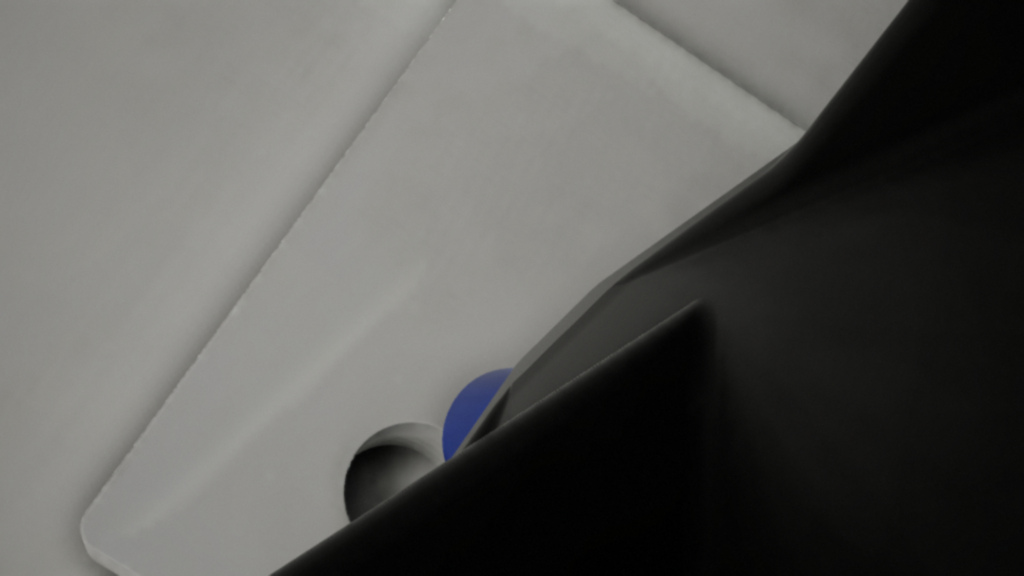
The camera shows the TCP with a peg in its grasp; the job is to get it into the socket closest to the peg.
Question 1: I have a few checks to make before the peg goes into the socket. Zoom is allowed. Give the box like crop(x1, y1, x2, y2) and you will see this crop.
crop(290, 206, 660, 576)
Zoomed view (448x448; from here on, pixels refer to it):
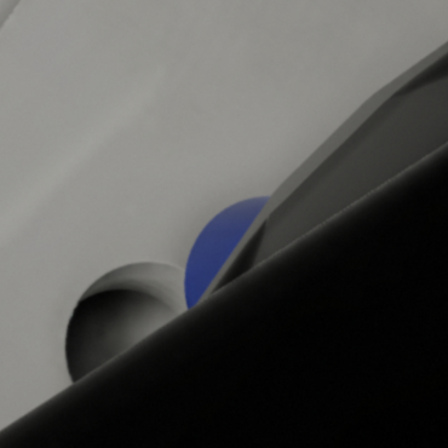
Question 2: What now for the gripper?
Tilt the peg's rear end 14 degrees toward the top of the picture, pivoting on its leading end. Shift the peg 7.0 mm left and 3.7 mm toward the bottom of the picture. Then slide it straight in.
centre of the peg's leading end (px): [267, 282]
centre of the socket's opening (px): [151, 346]
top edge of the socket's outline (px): [154, 262]
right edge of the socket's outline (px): [234, 351]
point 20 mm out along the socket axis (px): [204, 309]
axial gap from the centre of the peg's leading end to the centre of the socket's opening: 15.7 mm
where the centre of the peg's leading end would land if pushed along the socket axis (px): [219, 314]
